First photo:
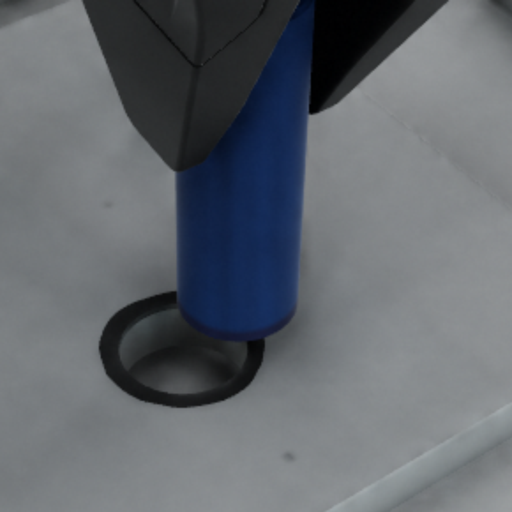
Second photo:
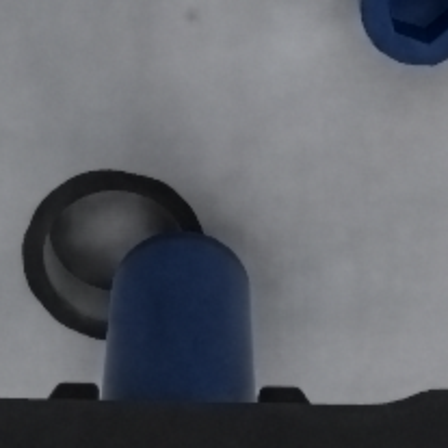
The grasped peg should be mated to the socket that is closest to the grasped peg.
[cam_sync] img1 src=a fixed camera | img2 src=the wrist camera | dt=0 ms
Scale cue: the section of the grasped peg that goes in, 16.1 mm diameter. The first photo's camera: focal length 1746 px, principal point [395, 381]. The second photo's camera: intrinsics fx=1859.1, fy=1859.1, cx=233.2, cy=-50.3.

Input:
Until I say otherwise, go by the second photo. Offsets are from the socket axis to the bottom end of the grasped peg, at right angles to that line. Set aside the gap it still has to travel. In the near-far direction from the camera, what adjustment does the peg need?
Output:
Move it nearer the camera.

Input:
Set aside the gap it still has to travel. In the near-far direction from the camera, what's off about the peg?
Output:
It's too far from the camera.

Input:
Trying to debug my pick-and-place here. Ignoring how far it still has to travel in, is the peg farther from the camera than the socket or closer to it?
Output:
Farther

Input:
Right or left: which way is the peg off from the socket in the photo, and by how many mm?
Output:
Right, 7.8 mm
